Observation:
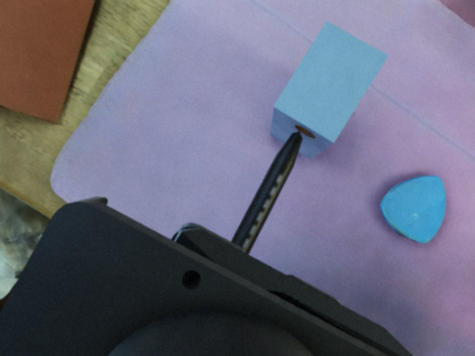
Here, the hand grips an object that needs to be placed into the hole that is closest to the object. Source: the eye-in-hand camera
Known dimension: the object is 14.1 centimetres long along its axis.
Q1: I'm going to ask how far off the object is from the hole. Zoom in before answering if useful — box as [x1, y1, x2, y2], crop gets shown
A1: [220, 100, 330, 210]
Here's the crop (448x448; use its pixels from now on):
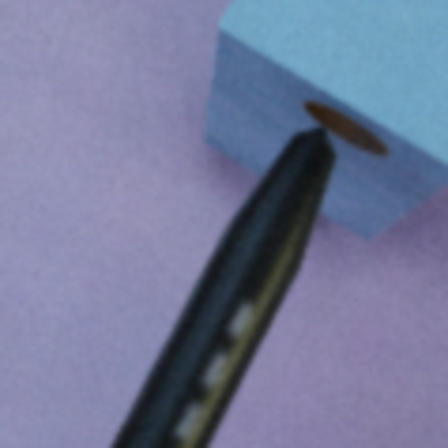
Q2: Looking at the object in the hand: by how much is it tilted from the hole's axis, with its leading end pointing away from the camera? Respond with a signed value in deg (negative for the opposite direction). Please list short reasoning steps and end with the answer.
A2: If it were straight, the object would be seen about 79° from end-on
It's seen about 74° from end-on
Its back end leans 79 - 74 = 5° towards the camera, so its leading end points away from the camera
=> 5
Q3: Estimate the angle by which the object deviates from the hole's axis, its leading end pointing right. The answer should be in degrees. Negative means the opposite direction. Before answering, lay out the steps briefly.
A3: Leading end at (325,125)
30 mm back along its center line: (212,342)
If it were straight, that would be at (195,334)
The difference has a component of 19.2 px right
At about 8.28 px/mm, that's 19.2 / 8.28 = 2.3 mm
Its back end leans asin(2.3 / 30) = 4° that way, so its leading end points left
=> -4
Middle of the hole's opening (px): (345,128)
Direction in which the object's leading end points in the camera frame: [0.46, -0.88, 0.09]
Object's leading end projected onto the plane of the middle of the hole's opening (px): (331,116)
